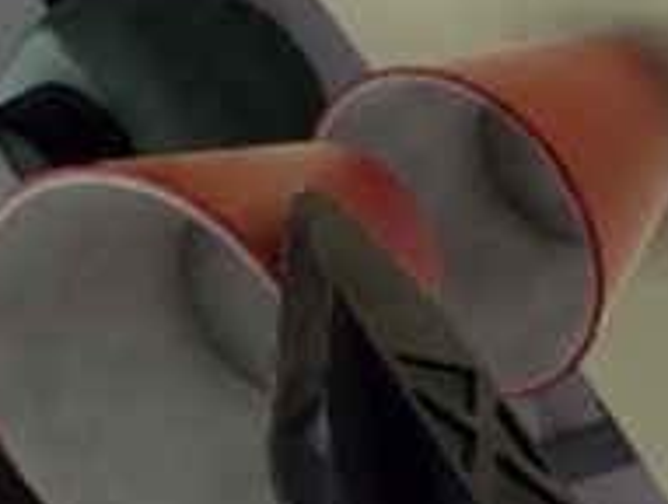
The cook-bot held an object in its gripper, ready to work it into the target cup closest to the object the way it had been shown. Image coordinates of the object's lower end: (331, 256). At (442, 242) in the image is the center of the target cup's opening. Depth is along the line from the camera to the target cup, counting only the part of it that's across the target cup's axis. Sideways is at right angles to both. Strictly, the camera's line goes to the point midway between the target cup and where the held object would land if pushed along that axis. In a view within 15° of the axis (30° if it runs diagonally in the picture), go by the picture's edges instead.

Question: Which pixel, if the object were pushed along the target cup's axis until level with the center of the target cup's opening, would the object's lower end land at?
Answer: (371, 229)

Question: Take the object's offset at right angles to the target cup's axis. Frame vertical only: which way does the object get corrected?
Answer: Toward the bottom

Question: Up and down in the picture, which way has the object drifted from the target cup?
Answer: Up

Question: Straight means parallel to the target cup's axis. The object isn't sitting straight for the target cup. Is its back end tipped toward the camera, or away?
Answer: Toward

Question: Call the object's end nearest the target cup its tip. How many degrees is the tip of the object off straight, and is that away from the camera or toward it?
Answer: 18°, away from the camera

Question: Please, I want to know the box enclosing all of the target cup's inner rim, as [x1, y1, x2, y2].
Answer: [314, 81, 592, 388]

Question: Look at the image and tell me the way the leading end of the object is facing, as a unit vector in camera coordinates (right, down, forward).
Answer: [0.47, -0.31, 0.83]

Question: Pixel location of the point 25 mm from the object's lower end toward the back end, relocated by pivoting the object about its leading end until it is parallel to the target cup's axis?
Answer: (210, 337)

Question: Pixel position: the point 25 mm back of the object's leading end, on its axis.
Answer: (244, 318)

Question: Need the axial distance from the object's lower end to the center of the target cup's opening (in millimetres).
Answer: 9.6

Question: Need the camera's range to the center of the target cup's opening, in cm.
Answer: 15.2 cm

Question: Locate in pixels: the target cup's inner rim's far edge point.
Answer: (353, 300)

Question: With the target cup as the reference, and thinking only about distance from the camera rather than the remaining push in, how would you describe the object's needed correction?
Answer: Closer to the camera

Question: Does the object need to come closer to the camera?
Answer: Yes.
